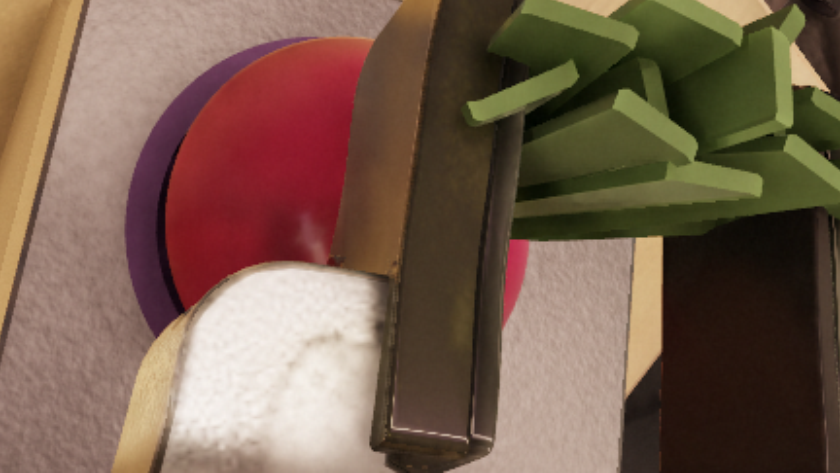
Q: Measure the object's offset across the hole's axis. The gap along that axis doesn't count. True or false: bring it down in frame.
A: False
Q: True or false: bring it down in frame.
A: False
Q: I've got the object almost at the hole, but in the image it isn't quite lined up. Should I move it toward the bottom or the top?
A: top
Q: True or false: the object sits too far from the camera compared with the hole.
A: False
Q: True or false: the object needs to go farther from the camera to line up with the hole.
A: True
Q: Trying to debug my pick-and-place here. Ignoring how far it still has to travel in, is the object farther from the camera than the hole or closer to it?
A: Closer
